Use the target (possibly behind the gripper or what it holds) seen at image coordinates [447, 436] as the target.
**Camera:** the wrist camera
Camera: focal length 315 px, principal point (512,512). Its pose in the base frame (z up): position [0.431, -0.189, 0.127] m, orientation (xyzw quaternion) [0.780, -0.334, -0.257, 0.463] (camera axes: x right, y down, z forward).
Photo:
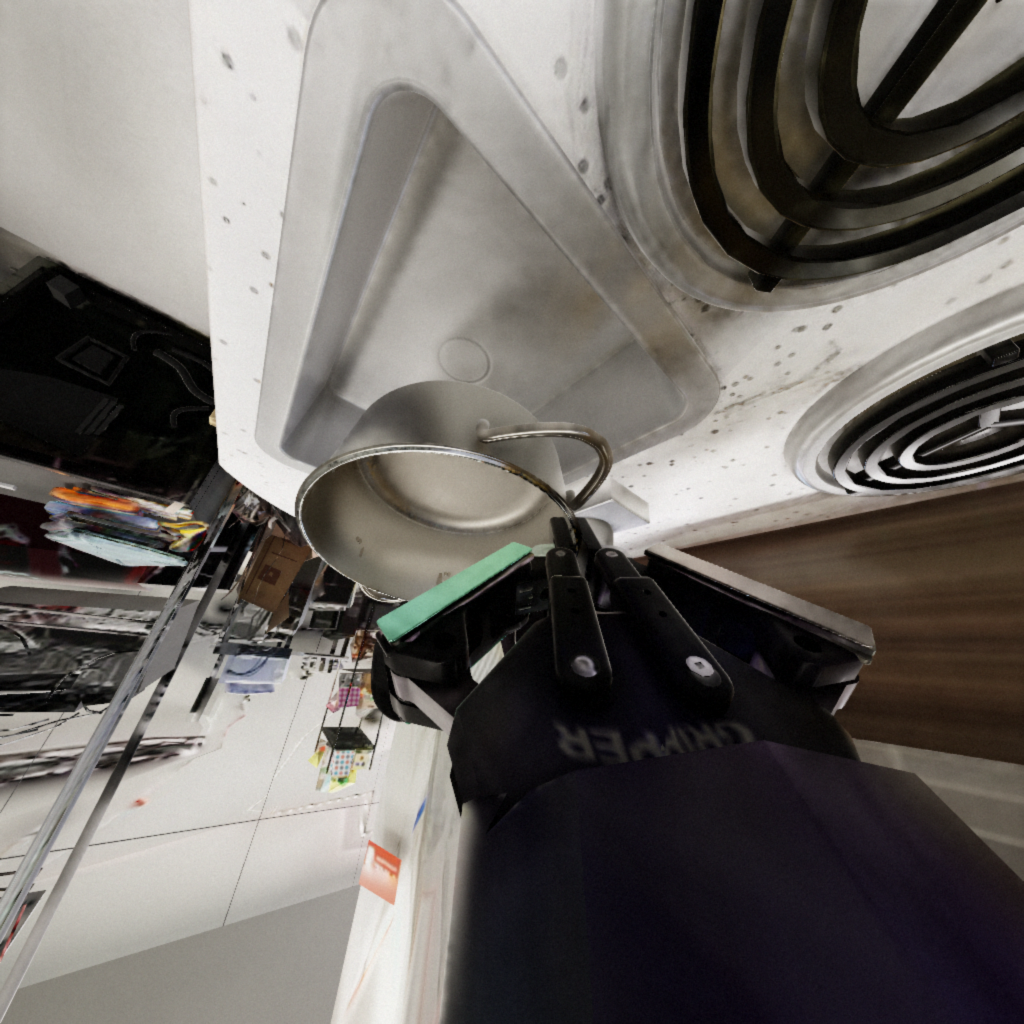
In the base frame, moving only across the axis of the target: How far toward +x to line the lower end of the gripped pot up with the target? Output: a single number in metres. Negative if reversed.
-0.003

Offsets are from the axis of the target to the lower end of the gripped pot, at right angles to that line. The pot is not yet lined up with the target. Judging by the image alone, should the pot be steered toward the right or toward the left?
Toward the left

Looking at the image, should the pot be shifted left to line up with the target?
Yes

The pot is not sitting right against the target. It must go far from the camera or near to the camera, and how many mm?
Near to the camera, by 2 mm.

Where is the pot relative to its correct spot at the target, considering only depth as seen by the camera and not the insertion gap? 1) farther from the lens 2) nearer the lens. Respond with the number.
1

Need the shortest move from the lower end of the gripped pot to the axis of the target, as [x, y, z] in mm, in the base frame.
[-2.7, 11.4, 0.0]

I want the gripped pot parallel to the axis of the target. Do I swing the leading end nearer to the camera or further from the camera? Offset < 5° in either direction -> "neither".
nearer

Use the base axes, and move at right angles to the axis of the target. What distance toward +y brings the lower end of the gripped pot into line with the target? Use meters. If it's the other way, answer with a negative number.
0.011

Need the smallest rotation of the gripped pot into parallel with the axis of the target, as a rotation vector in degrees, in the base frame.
[6, -13, 0]
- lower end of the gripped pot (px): (460,466)
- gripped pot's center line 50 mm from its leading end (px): (448,533)
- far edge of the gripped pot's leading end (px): (448,517)
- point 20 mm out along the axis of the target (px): (441,463)
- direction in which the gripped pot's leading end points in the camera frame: [0.02, -0.77, 0.64]
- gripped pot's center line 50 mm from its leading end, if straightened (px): (445,543)
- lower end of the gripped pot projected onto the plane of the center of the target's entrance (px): (465,443)
